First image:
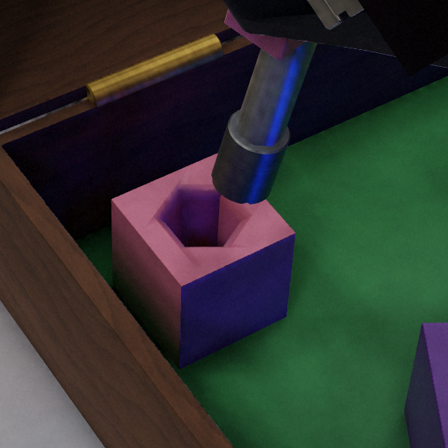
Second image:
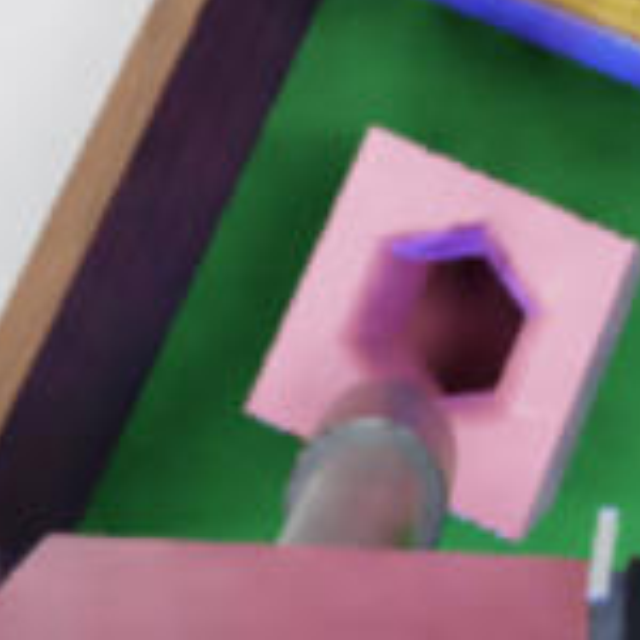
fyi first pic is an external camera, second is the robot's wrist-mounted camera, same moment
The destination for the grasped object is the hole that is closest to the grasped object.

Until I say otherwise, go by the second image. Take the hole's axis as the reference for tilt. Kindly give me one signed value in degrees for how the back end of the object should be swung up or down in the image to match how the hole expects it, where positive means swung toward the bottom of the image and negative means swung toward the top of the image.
-9°
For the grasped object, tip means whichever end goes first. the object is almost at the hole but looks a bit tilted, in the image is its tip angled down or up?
its tip is angled up.
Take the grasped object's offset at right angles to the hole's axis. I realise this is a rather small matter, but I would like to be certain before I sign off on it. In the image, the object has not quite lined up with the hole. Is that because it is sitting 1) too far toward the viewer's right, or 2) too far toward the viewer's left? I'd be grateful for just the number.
2
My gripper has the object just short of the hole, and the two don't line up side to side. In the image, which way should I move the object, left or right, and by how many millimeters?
Right, 1.7 mm
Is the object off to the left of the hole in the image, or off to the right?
It's off to the left.
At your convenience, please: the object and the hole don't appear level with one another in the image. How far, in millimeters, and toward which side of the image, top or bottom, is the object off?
Toward the bottom, 9.0 mm
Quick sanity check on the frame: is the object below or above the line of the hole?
Below
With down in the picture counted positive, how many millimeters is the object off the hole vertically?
9.0 mm
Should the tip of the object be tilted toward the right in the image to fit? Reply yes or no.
yes
